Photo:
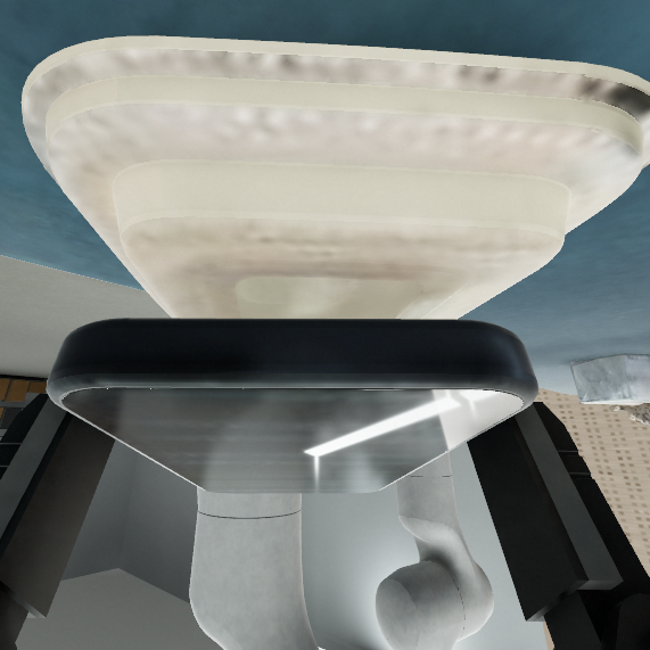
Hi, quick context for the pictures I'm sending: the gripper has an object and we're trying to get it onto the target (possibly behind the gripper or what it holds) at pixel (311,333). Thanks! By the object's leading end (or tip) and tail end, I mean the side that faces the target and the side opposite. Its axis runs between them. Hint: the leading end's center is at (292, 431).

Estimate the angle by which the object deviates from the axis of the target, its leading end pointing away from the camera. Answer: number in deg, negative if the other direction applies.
+11

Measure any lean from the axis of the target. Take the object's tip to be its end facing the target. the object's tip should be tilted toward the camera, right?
yes

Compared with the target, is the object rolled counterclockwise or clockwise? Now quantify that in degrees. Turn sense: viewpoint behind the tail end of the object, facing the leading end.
Counterclockwise, 3°
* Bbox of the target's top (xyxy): [105, 233, 574, 366]
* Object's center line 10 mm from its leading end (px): (292, 465)
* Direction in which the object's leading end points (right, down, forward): [0.00, -0.79, 0.62]
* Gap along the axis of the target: 31.4 mm
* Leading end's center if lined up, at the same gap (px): (311, 431)
